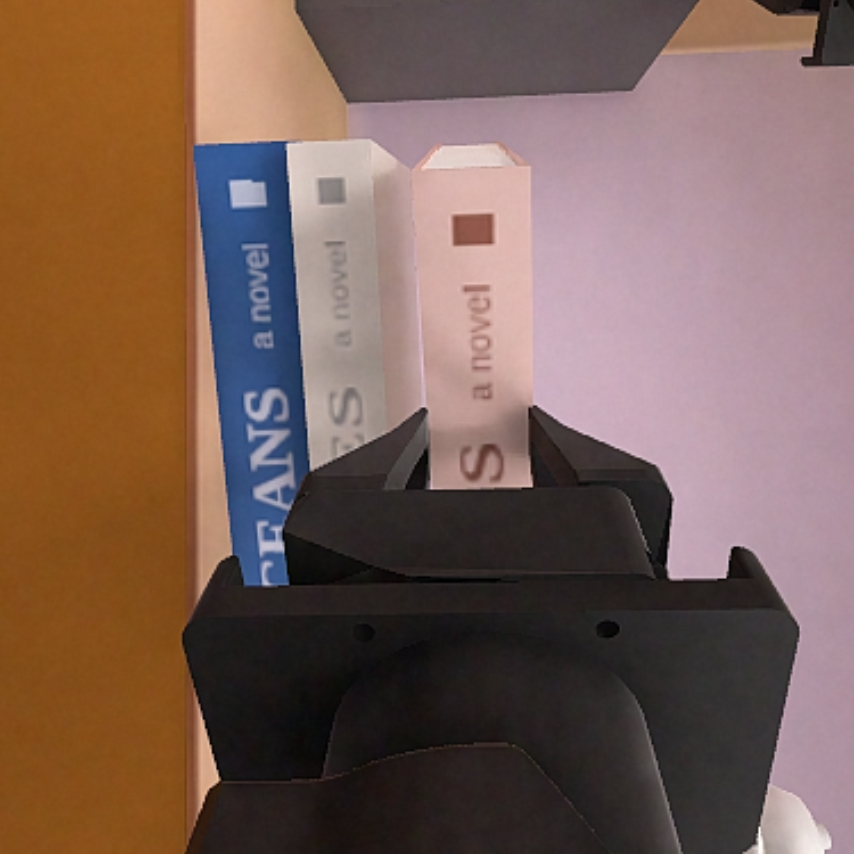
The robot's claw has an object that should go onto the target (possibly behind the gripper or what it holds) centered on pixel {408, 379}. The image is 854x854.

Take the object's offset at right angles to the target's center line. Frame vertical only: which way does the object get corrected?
Toward the top
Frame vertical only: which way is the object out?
Toward the bottom
